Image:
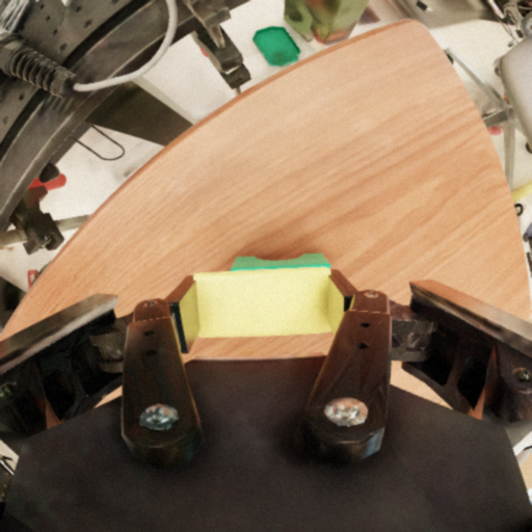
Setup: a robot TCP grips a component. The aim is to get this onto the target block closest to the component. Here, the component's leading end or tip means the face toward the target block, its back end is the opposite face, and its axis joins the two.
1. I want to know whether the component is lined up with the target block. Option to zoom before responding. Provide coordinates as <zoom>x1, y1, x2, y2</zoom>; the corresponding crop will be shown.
<zoom>170, 180, 380, 390</zoom>
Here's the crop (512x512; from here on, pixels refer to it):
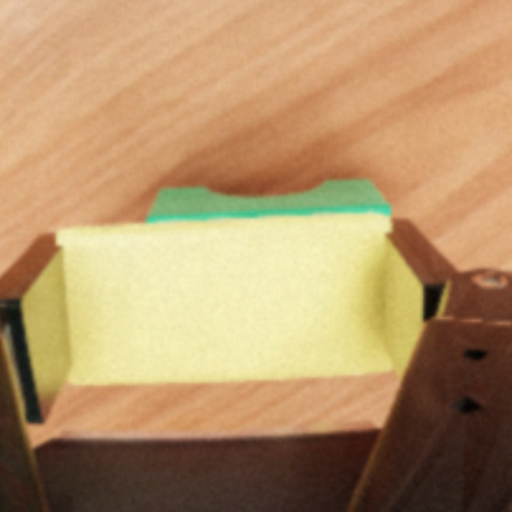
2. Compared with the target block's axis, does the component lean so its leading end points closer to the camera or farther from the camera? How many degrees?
14° farther
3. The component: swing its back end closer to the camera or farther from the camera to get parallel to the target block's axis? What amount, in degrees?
14° farther
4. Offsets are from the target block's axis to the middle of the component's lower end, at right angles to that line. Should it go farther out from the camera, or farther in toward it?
Farther out from the camera, 8.0 mm.
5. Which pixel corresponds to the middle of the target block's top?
(271, 267)
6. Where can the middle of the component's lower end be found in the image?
(226, 291)
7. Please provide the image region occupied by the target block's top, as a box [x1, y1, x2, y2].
[143, 204, 392, 326]
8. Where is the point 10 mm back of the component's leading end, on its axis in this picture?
(225, 300)
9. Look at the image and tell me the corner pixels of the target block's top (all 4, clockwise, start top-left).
(143, 216), (392, 204), (390, 314), (154, 326)
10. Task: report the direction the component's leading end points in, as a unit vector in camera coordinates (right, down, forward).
[0.01, -0.03, 1.00]
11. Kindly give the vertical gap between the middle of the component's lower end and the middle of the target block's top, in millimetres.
33.3
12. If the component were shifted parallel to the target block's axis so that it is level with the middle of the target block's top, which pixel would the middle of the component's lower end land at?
(229, 238)
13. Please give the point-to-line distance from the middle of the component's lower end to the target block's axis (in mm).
12.8
